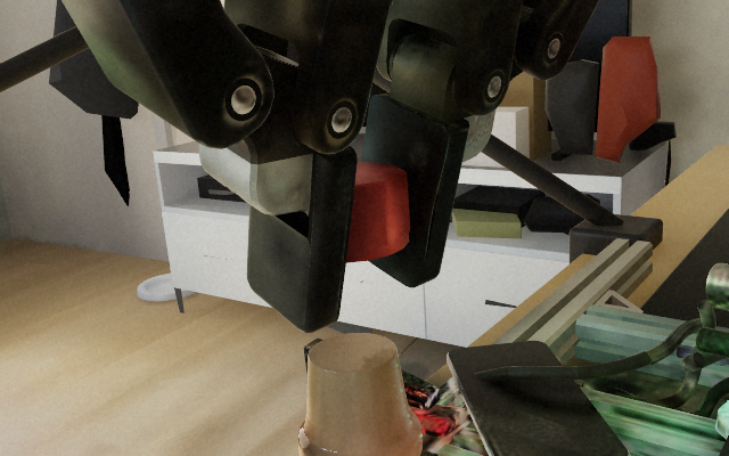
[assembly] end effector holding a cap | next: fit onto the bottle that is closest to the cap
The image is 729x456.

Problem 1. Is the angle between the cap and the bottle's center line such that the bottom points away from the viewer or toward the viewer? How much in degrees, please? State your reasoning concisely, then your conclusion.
If it were straight, the cap would be seen about 73° from end-on
It's seen about 73° from end-on
Its top leans 73 - 73 = 0°
Answer: 0°

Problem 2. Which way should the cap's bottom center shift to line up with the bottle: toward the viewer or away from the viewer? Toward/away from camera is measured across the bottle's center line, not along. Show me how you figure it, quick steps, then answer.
Bottom at (349, 243), bottle at (352, 350)
Gap along the axis ≈ 20.5 mm
Pushed straight on, it lands at (356, 335)
Its miss has a component of 15.0 px away from the viewer
Scale that way ≈ 2.04 px/mm
Offset = 15.0 / 2.04 = 7.4 mm
Answer: Toward
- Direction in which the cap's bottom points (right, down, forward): [0.07, 0.96, 0.28]
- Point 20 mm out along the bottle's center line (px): (344, 257)
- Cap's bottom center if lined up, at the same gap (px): (344, 254)
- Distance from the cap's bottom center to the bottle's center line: 7.4 mm
